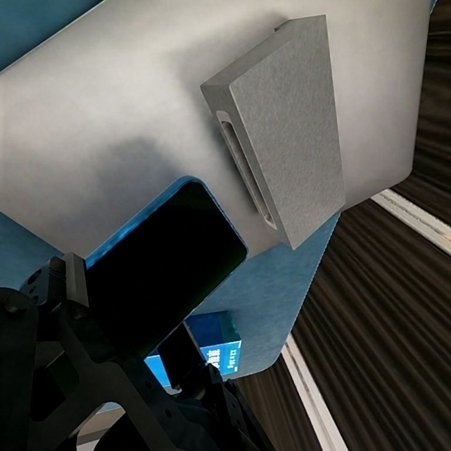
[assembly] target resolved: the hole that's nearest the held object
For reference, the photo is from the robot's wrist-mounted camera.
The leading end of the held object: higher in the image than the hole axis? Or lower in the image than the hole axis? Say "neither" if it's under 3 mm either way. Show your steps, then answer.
Leading end at [226, 216], hole at [251, 180]
Gap along the axis ≈ 25.4 mm
Pushed straight in, it lands at [257, 190]
Its miss has a component of 11.5 px toward the bottom of the picture
Scale that way ≈ 1.63 px/mm
Offset = 11.5 / 1.63 = 7.1 mm
So: Lower

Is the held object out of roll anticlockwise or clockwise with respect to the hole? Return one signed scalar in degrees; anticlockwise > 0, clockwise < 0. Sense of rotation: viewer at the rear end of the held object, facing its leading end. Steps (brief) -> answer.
Across its leading end, its midline runs from [198, 175] to [247, 246]
Matched to the hole, that would run from [198, 175] to [247, 246]
So it's rolled about 0°
So: 0

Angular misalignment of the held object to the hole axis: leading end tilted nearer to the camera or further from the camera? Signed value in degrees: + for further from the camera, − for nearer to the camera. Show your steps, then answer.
If it were straight, the held object would be seen about 80° from end-on
It's seen about 80° from end-on
Its rear end leans 80 - 80 = 0°
So: 0
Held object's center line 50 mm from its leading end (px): [164, 274]
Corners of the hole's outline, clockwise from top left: [219, 120], [230, 122], [275, 225], [265, 219]
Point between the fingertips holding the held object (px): [124, 301]
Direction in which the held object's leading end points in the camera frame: [0.72, -0.68, 0.14]
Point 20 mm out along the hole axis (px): [226, 201]
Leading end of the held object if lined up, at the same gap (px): [219, 206]
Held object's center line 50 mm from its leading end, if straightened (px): [160, 271]
